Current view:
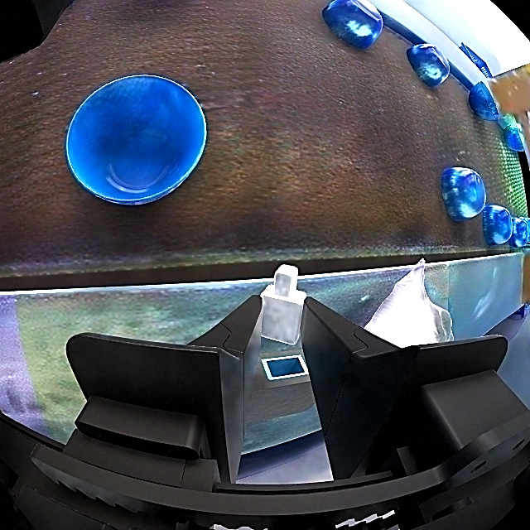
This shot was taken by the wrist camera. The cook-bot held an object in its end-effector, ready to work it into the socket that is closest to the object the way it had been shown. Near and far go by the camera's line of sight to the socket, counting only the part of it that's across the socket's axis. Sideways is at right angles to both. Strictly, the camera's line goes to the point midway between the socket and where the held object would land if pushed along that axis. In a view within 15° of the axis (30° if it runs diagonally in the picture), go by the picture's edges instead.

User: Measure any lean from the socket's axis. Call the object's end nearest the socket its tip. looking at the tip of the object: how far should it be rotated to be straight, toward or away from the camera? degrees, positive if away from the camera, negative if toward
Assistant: +4°
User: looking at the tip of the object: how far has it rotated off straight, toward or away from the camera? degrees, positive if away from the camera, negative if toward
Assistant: -4°
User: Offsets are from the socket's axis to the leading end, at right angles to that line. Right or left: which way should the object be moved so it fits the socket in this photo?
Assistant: right
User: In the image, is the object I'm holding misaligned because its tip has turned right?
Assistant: Yes
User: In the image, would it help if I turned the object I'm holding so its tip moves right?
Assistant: No
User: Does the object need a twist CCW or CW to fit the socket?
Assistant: It needs a 41° twist CCW.
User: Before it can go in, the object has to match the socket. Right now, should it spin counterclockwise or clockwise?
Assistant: counterclockwise
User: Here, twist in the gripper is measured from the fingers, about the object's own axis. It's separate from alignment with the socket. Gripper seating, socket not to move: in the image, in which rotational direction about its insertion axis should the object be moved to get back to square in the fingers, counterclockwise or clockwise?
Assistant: Counterclockwise
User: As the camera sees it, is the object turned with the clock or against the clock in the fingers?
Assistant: with
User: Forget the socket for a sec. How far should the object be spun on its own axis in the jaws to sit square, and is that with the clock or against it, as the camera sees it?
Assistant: 23 degrees against the clock
